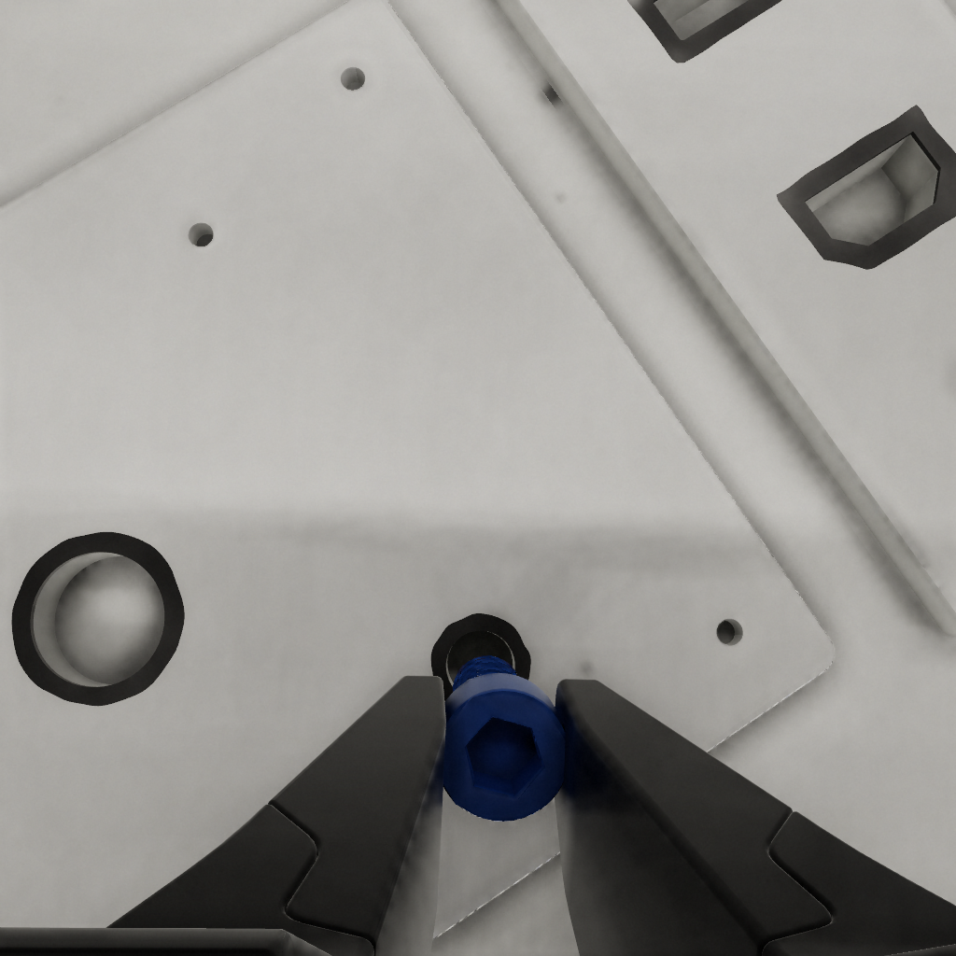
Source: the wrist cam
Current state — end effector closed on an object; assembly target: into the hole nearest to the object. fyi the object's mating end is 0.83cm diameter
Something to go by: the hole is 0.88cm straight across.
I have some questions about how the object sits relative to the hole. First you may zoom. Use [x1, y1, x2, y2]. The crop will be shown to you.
[410, 600, 580, 770]
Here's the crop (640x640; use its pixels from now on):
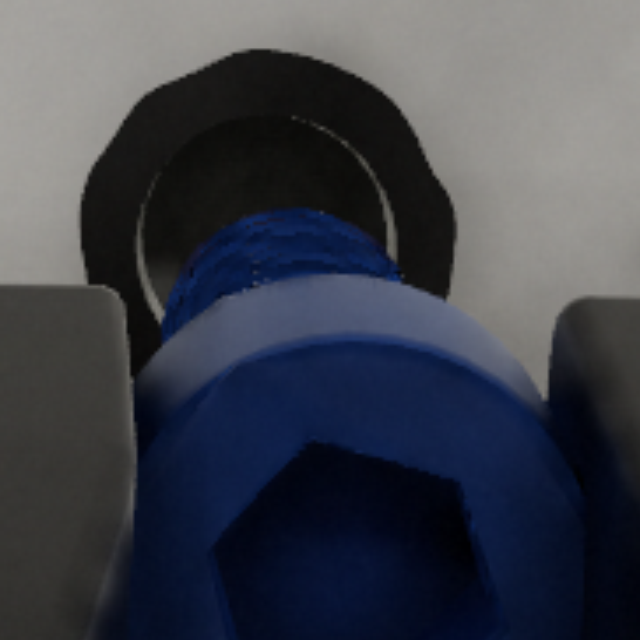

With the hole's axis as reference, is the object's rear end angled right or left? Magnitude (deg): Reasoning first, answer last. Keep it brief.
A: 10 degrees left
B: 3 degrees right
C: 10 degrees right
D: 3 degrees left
Leading end at (287, 329)
20 mm back along its center line: (335, 493)
If it were straight, that would be at (294, 363)
The difference has a component of 40.6 px right
At about 36.29 px/mm, that's 40.6 / 36.29 = 1.1 mm
Its rear end leans asin(1.1 / 20) = 3° that way, so its leading end points left
Answer: B

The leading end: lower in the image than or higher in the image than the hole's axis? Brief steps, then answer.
Leading end at (287, 329), hole at (266, 246)
Gap along the axis ≈ 4.6 mm
Pushed straight in, it lands at (285, 323)
Its miss has a component of 76.8 px down in the image
Scale that way ≈ 30.18 px/mm
Offset = 76.8 / 30.18 = 2.5 mm
Answer: Lower

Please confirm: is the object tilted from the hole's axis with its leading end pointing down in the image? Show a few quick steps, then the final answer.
Leading end at (287, 329)
20 mm back along its center line: (335, 493)
If it were straight, that would be at (294, 363)
The difference has a component of 130.8 px down in the image
At about 37.08 px/mm, that's 130.8 / 37.08 = 3.5 mm
Its rear end leans asin(3.5 / 20) = 10° that way, so its leading end points up in the image
Answer: No

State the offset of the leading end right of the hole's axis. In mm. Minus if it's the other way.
+0.7

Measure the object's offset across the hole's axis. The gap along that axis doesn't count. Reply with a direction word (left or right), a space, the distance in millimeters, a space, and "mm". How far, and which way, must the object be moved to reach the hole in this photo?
left 0.7 mm

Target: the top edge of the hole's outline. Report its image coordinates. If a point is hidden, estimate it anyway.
(266, 113)

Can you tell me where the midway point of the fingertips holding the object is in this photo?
(281, 474)

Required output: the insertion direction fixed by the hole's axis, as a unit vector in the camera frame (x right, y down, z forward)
[0.00, 0.15, 0.99]

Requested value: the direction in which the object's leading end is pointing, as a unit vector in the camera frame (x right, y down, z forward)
[-0.06, -0.03, 1.00]

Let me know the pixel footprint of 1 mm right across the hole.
29.6

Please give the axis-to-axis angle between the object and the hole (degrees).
11 degrees
